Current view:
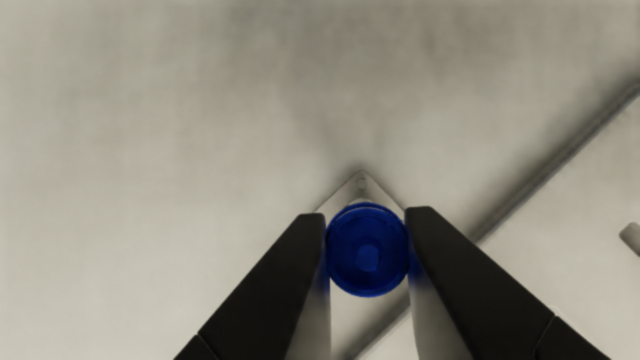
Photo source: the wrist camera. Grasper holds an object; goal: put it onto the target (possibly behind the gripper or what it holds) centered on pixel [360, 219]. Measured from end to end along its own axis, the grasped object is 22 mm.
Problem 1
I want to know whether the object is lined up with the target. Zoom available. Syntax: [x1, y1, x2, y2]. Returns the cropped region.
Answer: [290, 150, 440, 300]
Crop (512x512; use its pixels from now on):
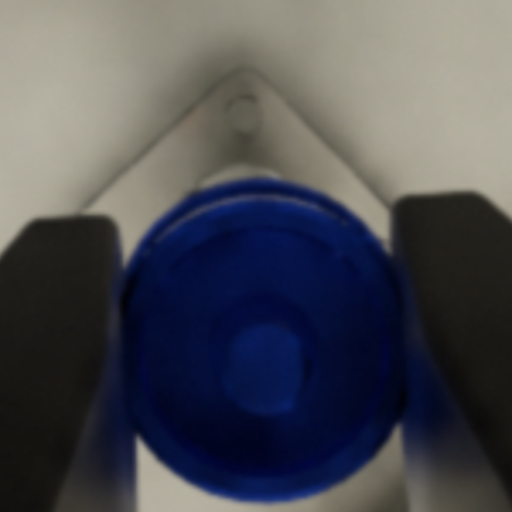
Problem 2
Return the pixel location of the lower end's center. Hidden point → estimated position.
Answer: (259, 321)
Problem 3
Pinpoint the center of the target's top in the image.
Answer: (240, 236)
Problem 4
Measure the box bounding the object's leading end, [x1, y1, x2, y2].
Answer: [116, 178, 403, 464]
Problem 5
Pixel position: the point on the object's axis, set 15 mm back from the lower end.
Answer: (263, 352)
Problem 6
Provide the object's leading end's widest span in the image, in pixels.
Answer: 289 px
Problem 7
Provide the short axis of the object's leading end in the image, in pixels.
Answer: 285 px
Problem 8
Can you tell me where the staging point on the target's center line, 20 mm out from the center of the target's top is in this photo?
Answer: (242, 212)
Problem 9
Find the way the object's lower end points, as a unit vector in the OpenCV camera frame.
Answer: [0.06, 0.01, 1.00]
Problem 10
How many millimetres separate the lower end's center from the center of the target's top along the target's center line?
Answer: Unclear from nearly end-on: probably 10 to 24 mm. A look from the side would settle it.
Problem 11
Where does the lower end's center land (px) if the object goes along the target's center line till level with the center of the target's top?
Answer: (256, 325)
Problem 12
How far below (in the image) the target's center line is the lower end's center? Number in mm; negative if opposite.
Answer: 5.1
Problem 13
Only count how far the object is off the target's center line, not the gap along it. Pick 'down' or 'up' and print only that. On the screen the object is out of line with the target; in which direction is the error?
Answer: down
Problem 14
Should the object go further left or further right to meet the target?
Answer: left
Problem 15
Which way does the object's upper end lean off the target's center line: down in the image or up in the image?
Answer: Down
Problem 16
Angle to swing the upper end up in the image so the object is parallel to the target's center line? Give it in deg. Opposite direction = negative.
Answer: 6
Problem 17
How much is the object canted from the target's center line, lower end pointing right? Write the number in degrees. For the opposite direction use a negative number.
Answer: 0
